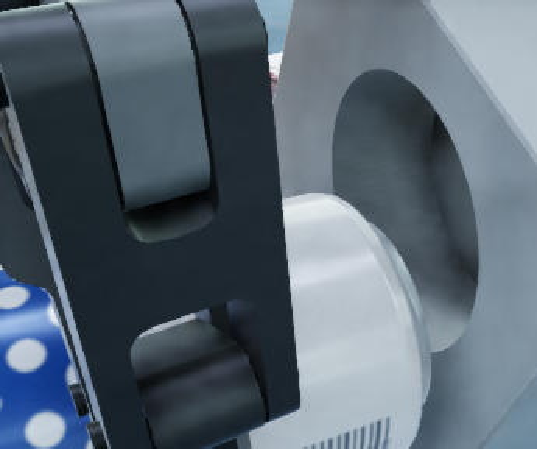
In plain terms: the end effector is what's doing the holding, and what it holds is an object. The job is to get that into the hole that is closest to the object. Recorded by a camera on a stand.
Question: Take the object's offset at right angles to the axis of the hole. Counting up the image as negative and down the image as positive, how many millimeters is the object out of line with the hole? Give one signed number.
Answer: +23 mm

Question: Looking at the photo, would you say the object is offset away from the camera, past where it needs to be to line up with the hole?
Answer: Yes

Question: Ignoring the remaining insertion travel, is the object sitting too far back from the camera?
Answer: Yes.
